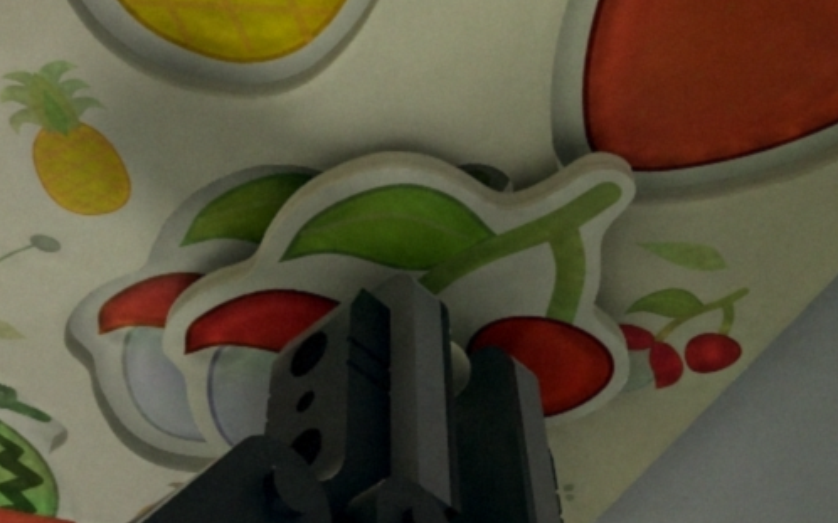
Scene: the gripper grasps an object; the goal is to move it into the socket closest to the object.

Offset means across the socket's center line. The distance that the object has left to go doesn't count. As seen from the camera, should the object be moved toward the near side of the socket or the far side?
far
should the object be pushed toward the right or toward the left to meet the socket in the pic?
toward the left
